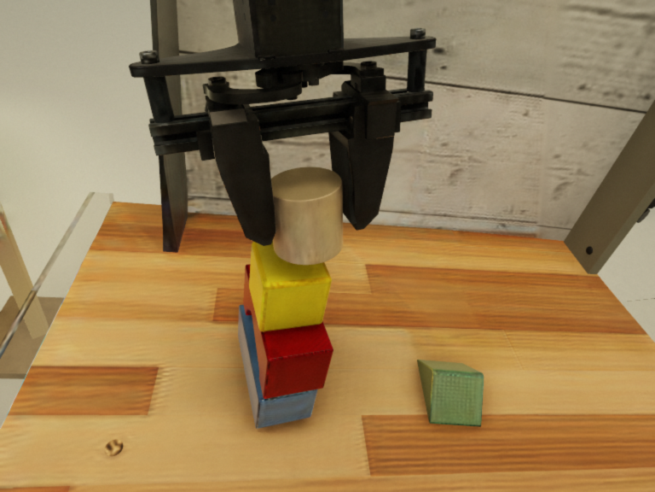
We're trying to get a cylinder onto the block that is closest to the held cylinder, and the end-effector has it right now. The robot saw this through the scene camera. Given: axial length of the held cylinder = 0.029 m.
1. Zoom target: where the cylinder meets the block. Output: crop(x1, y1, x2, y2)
crop(240, 120, 420, 300)
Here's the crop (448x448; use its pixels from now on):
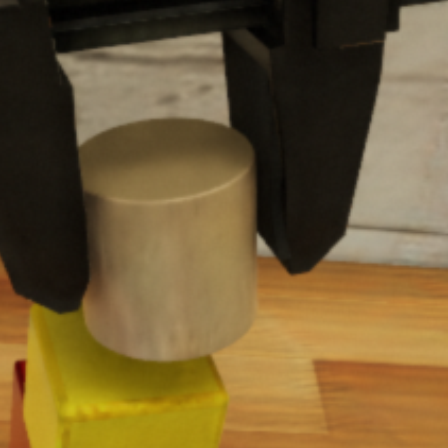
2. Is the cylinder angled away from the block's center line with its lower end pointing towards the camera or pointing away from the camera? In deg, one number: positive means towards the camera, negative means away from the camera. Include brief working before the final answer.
If it were straight, the cylinder would be seen about 50° from end-on
It's seen about 57° from end-on
Its top leans 57 - 50 = 7° away from the camera, so its lower end points towards the camera
Answer: 7
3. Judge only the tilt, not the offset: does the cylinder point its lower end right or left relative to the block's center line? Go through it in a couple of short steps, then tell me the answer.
Lower end at (171, 312)
20 mm back along its center line: (164, 207)
If it were straight, that would be at (186, 215)
The difference has a component of 23.4 px left
At about 6.35 px/mm, that's 23.4 / 6.35 = 3.7 mm
Its top leans asin(3.7 / 20) = 11° that way, so its lower end points right
Answer: Right
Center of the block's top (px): (127, 345)
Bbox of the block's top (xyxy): [28, 285, 231, 415]
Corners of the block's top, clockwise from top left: (28, 298), (183, 285), (231, 395), (61, 415)
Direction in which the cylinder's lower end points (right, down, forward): [0.03, 0.83, 0.55]
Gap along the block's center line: 7.3 mm
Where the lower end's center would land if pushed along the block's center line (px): (166, 344)
